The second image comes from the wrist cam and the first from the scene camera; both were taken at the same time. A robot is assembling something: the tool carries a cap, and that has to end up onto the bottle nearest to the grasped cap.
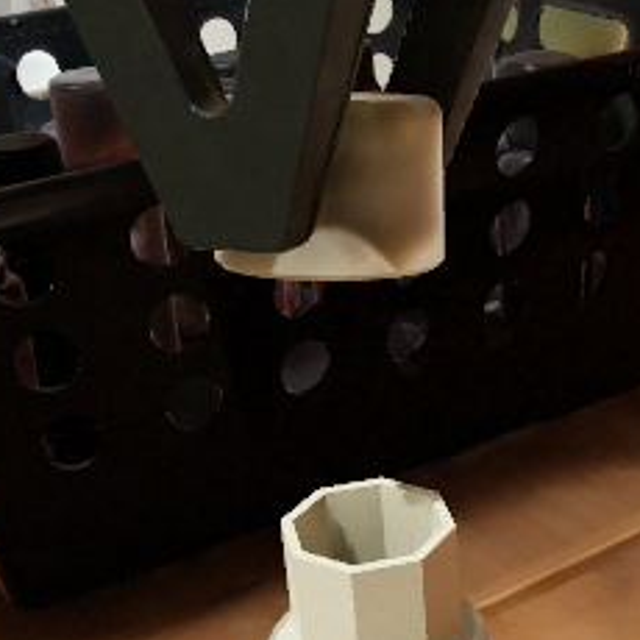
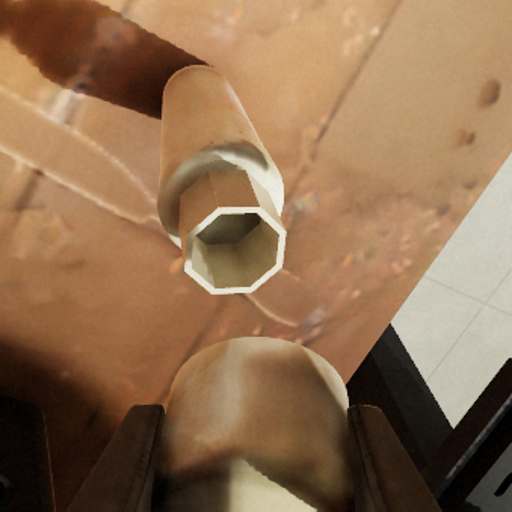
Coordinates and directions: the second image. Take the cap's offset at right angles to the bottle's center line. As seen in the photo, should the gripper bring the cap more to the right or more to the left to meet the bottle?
It should bring it more to the right.

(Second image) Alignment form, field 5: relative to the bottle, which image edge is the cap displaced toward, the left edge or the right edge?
Left edge

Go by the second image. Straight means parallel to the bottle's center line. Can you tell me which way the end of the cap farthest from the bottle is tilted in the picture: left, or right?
Left

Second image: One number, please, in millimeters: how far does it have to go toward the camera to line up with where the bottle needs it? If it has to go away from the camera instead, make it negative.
+2.9 mm

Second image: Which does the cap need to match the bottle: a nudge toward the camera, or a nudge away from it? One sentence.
It needs a nudge toward the camera.

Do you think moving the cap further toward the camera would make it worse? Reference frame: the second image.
No
